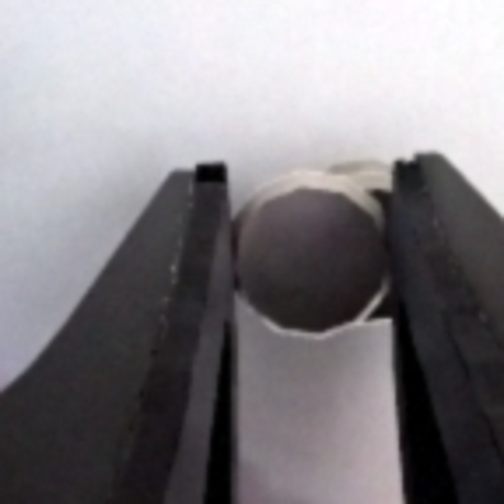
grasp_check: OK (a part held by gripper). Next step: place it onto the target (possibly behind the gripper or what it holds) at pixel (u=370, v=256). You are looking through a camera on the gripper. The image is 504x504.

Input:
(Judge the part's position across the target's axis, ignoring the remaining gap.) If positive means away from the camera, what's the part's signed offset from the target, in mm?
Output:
-2.5 mm

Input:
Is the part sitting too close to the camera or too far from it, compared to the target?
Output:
Too close

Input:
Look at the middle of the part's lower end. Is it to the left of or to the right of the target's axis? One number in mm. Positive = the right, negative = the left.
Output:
-5.9

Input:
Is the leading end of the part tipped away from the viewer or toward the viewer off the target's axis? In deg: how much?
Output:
Away, 4°
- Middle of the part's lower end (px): (310, 250)
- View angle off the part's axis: 14°
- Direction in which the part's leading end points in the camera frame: [-0.02, -0.07, 1.00]
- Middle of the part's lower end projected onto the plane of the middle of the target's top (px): (310, 240)
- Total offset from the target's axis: 6.4 mm
